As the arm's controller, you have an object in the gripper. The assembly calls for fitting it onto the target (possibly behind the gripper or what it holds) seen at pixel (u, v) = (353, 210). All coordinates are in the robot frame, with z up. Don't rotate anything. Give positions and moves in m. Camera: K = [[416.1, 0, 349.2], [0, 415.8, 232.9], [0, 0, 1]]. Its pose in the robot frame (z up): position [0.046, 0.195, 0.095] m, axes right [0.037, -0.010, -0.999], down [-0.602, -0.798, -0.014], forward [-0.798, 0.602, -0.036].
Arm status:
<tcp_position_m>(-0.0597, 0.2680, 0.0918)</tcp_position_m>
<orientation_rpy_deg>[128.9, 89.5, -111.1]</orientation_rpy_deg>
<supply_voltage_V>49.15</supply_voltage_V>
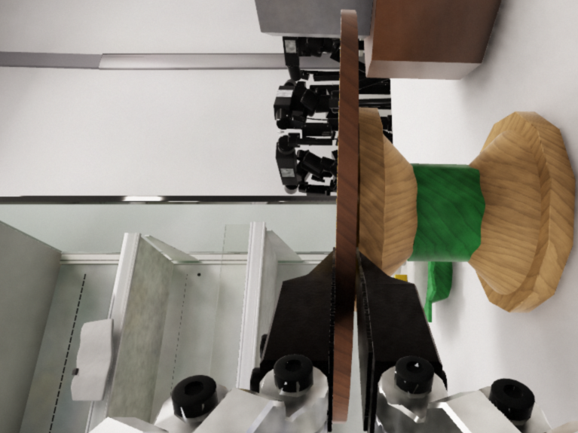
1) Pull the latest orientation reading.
[128.9, 89.5, -111.1]
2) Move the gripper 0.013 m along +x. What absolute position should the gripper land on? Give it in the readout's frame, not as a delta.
(-0.0467, 0.2680, 0.0918)
